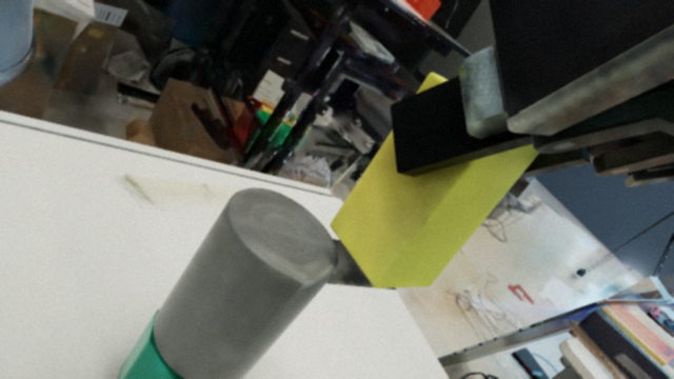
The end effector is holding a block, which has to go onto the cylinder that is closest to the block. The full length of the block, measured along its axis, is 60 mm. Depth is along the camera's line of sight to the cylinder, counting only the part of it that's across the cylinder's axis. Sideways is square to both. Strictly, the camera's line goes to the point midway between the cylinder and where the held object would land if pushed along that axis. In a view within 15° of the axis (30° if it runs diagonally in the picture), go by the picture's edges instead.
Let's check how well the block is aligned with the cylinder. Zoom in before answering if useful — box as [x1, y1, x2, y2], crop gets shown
[140, 19, 500, 379]
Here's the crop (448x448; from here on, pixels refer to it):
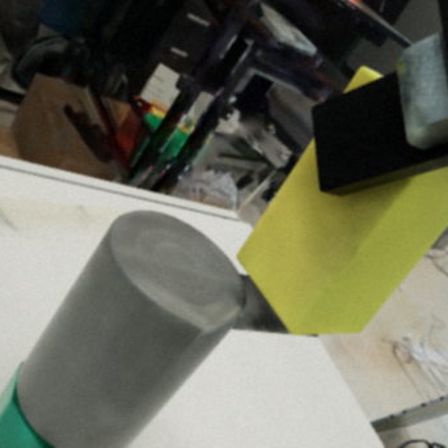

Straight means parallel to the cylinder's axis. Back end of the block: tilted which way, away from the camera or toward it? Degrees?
Away from the camera, 2°

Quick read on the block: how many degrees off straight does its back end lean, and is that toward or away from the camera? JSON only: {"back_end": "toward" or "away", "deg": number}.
{"back_end": "away", "deg": 2}

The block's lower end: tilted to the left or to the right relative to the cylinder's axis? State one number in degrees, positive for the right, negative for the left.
5

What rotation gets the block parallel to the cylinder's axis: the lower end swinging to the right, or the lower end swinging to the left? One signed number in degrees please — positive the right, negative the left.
-5

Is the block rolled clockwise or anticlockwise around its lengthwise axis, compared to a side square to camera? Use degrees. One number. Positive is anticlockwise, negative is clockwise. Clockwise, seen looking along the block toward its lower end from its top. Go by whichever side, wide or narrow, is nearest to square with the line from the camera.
-32

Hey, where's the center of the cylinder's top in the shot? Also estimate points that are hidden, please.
(181, 266)

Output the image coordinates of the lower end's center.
(297, 295)

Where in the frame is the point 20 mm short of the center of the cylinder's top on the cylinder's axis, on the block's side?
(220, 213)

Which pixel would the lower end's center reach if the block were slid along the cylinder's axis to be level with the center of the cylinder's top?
(273, 322)

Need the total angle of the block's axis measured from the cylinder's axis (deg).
5°
